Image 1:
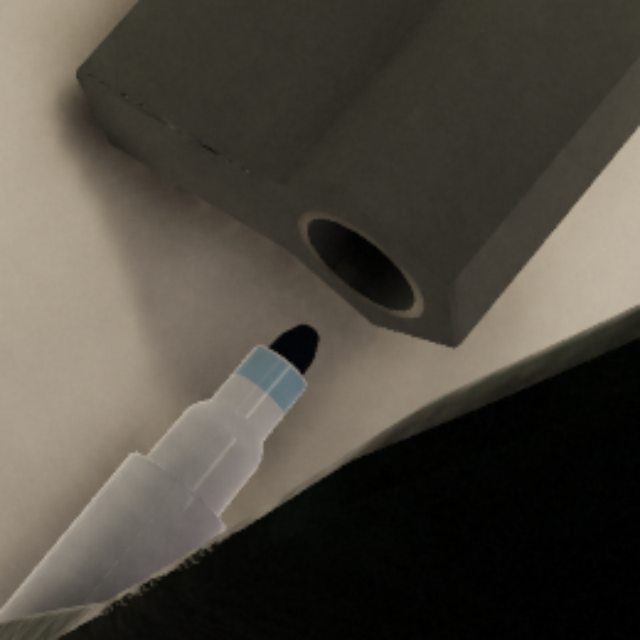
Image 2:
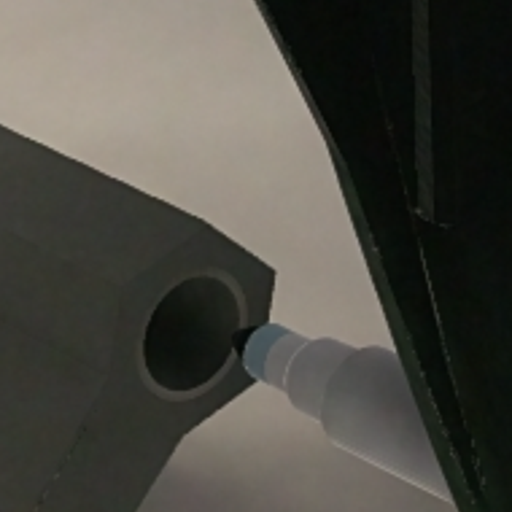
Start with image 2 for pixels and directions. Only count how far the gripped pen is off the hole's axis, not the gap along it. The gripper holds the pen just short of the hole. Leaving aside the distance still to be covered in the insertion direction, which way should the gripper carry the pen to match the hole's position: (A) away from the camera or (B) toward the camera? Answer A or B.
A

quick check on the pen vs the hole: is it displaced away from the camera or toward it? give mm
toward the camera, 2.0 mm

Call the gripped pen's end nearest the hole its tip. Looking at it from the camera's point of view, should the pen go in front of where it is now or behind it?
behind

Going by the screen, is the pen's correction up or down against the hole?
The correction is down on the screen.

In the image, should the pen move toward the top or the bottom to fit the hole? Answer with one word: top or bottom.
bottom

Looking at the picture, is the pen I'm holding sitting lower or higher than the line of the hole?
higher
